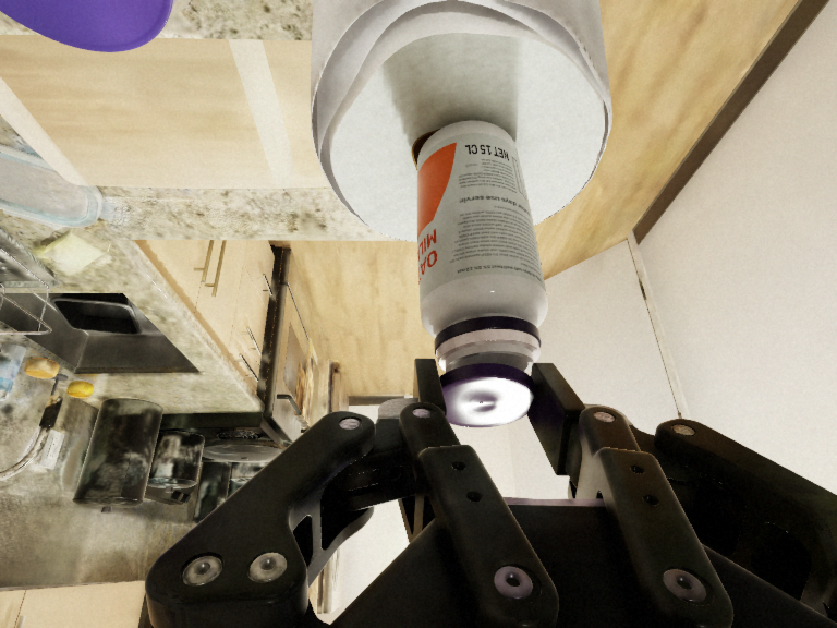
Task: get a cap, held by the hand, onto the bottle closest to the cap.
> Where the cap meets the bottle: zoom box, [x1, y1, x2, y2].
[410, 240, 600, 430]
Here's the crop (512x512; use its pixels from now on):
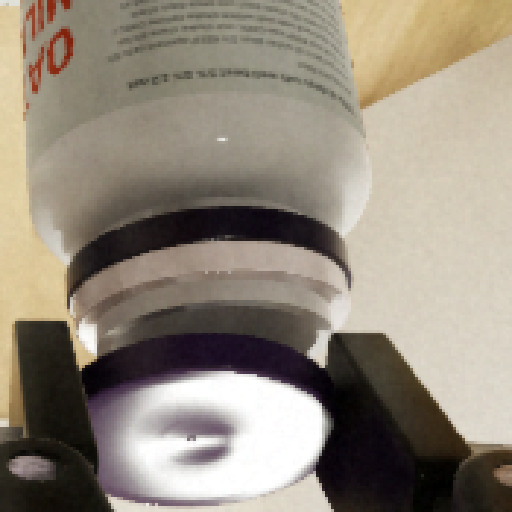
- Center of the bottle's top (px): (213,347)
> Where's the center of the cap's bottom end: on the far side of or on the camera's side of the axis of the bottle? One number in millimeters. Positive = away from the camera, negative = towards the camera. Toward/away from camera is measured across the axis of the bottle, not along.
2.2
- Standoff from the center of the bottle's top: 8.0 mm
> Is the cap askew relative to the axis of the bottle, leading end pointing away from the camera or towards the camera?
Away
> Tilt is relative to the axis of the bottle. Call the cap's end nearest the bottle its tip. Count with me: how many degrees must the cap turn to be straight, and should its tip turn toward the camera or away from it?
12.1 degrees, toward the camera.
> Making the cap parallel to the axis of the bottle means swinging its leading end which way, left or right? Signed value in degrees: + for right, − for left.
-0.1
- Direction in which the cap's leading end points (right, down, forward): [0.00, -0.77, 0.64]
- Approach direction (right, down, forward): [-0.03, -0.88, 0.47]
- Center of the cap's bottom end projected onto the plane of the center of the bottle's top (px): (188,355)
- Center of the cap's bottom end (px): (193,411)
